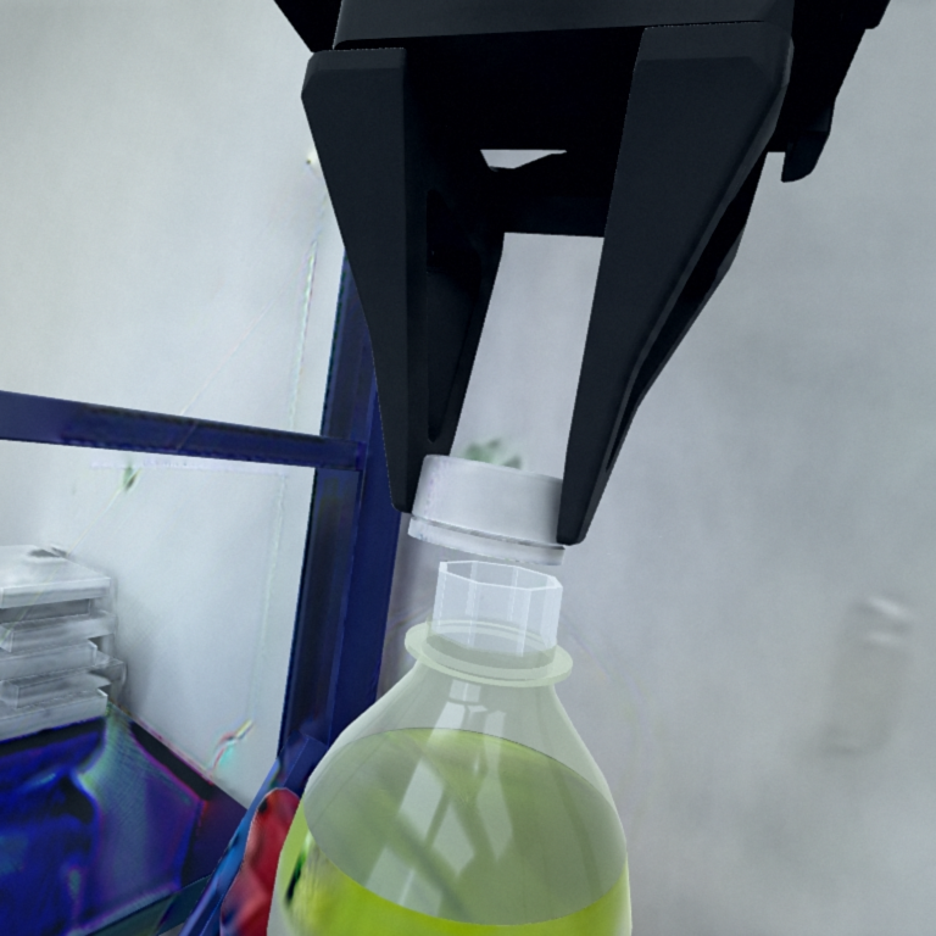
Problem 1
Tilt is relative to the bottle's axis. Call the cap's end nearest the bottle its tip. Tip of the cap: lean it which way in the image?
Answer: Right
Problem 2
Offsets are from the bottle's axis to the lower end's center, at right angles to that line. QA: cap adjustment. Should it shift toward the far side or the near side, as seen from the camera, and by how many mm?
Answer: Near side, 4 mm
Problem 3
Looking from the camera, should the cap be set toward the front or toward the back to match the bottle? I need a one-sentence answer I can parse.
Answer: It should be set toward the front.
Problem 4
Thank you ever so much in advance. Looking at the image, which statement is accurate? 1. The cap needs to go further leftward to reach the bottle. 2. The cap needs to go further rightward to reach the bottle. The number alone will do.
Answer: 2
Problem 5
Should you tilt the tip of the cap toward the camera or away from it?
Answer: away
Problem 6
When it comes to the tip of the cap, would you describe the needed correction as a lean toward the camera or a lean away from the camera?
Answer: Away
